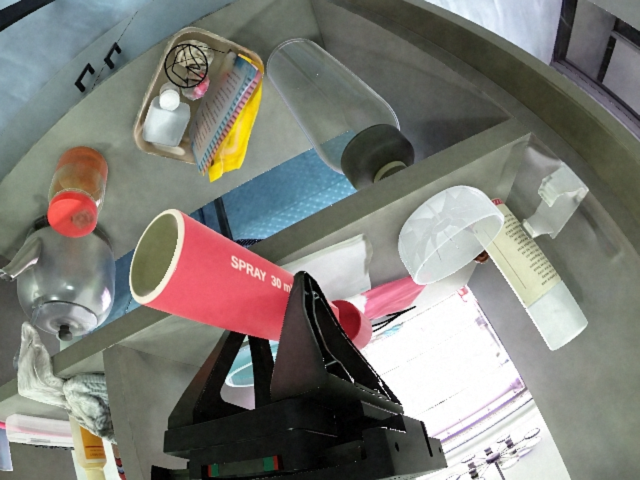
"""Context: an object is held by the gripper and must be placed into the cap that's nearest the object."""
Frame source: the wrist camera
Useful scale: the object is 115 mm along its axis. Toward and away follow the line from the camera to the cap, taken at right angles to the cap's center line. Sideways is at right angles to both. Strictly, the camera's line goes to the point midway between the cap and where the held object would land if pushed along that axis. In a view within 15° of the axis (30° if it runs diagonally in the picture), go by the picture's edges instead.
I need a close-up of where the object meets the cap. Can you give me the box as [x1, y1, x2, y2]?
[210, 220, 410, 420]
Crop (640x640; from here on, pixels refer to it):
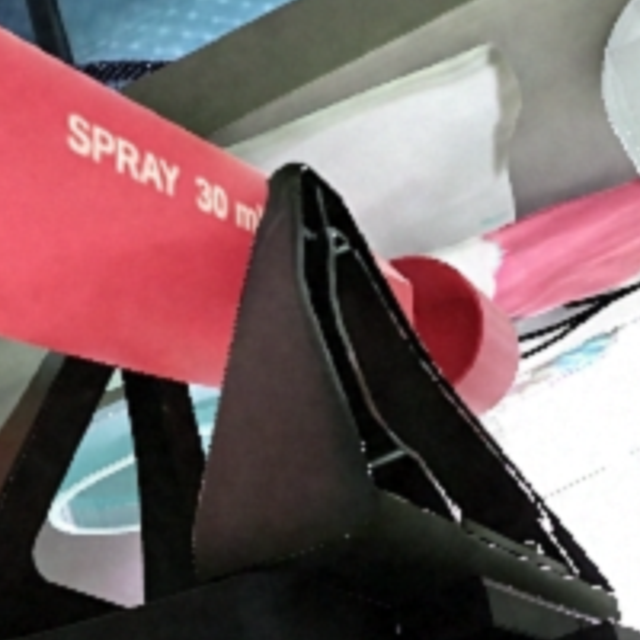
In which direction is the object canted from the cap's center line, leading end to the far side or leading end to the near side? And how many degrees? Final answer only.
near side, 6 degrees
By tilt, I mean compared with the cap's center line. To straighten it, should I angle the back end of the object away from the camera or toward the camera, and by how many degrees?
Toward the camera, 6 degrees
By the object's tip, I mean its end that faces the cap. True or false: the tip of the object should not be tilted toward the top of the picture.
True
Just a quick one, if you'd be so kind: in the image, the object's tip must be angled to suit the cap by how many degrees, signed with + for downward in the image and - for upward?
+5°
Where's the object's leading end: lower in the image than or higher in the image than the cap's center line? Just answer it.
lower
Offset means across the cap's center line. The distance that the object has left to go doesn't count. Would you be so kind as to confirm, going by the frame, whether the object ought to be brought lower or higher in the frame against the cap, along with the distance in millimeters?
Higher, 4.3 mm
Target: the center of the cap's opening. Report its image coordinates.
(408, 329)
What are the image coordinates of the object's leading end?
(351, 322)
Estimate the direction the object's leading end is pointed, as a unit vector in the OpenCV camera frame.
[0.50, 0.39, 0.77]
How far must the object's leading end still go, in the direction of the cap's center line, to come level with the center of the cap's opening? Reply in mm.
28.4 mm
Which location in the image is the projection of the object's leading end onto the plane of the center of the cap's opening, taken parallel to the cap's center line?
(402, 348)
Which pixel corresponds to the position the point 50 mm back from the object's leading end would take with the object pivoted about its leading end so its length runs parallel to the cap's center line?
(222, 251)
